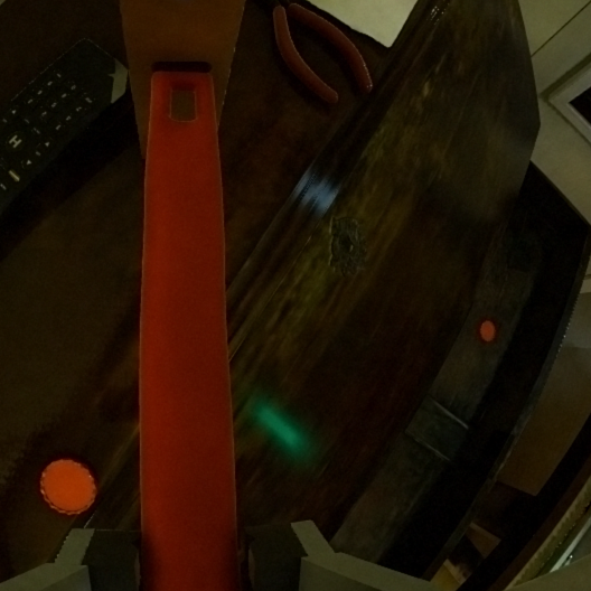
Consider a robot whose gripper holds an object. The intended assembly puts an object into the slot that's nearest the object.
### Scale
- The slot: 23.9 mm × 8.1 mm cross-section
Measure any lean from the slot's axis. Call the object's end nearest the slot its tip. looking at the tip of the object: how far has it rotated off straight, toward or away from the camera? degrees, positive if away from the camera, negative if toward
+22.1°
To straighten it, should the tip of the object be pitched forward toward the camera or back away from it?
The tip should be pitched forward toward the camera.
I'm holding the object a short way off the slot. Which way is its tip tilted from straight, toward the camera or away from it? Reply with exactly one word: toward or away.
away
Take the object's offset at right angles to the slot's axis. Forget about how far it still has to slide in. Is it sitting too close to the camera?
Yes
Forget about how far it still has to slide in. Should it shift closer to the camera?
No
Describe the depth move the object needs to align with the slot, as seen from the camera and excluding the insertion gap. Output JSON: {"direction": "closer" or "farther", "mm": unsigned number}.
{"direction": "farther", "mm": 4.4}
